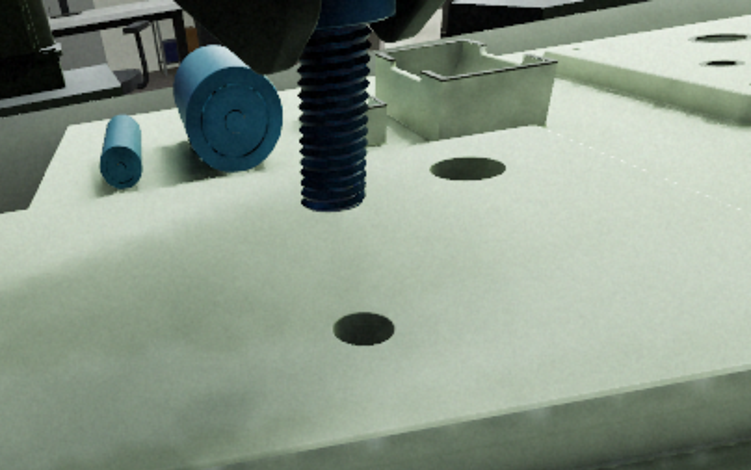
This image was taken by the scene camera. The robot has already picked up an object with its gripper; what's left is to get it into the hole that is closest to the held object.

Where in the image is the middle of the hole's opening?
x=363, y=328
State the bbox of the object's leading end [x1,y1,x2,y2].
[301, 190, 365, 214]
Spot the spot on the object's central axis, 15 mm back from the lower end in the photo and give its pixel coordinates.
x=333, y=74
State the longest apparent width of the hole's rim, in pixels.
61 px
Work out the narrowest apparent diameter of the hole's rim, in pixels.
33 px
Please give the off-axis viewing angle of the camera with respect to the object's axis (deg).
69.6°
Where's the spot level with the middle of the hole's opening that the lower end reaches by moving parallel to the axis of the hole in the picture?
x=335, y=330
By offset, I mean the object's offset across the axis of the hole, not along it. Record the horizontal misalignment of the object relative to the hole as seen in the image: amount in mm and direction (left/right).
4.2 mm left
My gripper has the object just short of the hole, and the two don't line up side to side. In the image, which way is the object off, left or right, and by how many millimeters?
Left, 4.2 mm
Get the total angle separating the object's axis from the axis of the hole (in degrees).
1.2°
